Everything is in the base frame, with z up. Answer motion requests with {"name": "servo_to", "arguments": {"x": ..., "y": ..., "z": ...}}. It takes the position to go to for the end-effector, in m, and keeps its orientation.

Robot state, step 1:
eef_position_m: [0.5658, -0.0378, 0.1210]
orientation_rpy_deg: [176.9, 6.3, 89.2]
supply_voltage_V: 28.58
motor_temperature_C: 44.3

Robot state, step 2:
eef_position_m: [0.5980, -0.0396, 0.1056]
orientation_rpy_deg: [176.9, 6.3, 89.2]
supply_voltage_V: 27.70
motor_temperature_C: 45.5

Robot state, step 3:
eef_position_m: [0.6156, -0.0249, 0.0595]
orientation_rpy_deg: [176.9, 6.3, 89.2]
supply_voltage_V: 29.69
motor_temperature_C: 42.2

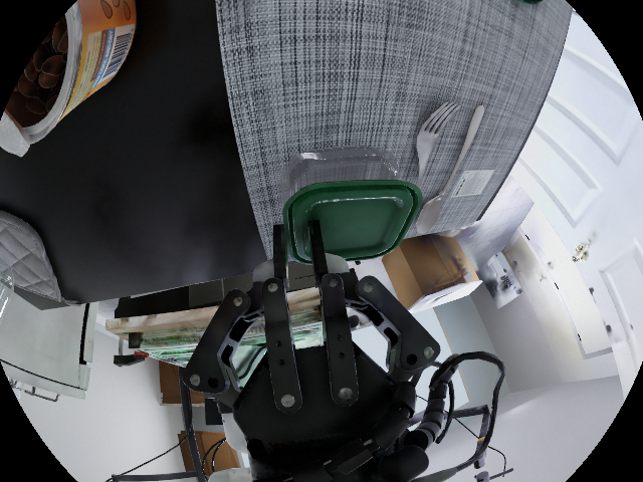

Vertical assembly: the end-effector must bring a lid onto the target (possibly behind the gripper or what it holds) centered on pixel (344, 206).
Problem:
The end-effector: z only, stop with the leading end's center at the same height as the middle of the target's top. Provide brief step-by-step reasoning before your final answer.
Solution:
Now at [0.6156, -0.0249, 0.0595]
Move by [0.0000, 0.0000, -0.0233]
x: 0.6156 + 0.0000 = 0.6156
y: -0.0249 + 0.0000 = -0.0249
z: 0.0595 - 0.0233 = 0.0362
=> {"name": "servo_to", "arguments": {"x": 0.6156, "y": -0.0249, "z": 0.0362}}
